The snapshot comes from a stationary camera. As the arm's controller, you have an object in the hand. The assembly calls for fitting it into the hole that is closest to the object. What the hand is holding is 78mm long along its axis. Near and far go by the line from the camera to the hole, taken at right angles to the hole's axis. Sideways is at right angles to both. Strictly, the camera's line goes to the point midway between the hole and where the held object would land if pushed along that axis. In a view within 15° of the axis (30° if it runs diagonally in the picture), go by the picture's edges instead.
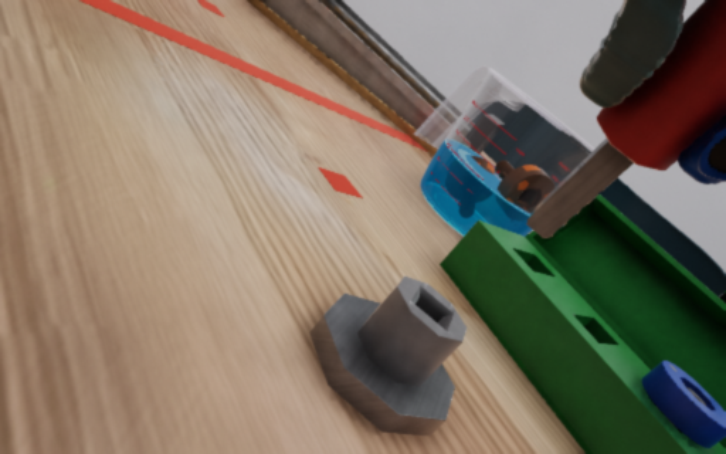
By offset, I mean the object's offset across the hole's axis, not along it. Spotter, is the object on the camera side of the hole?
No
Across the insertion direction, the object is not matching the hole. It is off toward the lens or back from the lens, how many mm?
Back from the lens, 5.3 mm.
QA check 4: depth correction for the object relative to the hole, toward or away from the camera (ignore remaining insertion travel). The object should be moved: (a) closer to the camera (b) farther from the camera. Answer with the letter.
a
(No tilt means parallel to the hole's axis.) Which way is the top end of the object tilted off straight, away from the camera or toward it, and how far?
Toward the camera, 23 degrees
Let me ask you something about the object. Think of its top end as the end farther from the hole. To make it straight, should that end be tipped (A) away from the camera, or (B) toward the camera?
A
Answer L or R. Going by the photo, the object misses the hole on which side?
R
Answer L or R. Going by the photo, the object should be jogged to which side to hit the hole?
L
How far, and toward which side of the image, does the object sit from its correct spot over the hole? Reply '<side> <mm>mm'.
right 6.1mm
